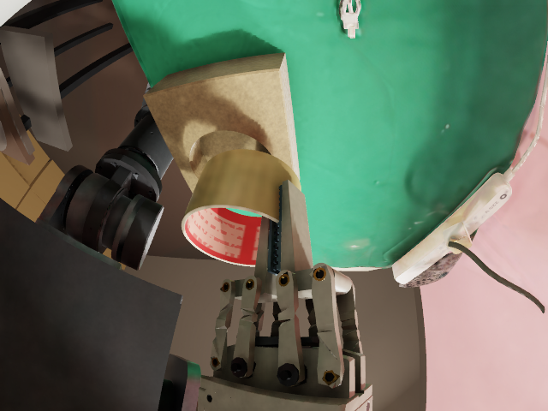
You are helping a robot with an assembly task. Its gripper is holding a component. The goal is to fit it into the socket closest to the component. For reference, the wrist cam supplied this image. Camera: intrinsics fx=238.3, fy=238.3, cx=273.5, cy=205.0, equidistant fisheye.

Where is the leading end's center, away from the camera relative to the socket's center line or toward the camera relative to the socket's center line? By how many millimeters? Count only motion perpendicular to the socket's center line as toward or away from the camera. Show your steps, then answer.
Leading end at (250, 188), socket at (231, 168)
Gap along the axis ≈ 31.5 mm
Pushed straight in, it lands at (256, 162)
Its miss has a component of 12.4 px toward the camera
Scale that way ≈ 0.8 px/mm
Offset = 12.4 / 0.8 = 15.5 mm
Answer: Toward, 15.5 mm

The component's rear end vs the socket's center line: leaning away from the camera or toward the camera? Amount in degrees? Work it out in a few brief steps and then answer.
Leading end at (250, 188)
30 mm back along its center line: (243, 219)
If it were straight, that would be at (242, 219)
The difference has a component of 0.3 px away from the camera
At about 0.78 px/mm, that's 0.3 / 0.78 = 0.4 mm
Its rear end leans asin(0.4 / 30) = 1° that way, so its leading end points toward the camera
Answer: Away, 1 degree

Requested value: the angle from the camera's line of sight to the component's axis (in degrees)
49 degrees

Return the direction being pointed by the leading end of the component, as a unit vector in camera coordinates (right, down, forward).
[0.11, -0.78, 0.61]

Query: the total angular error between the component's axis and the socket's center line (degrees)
1 degree
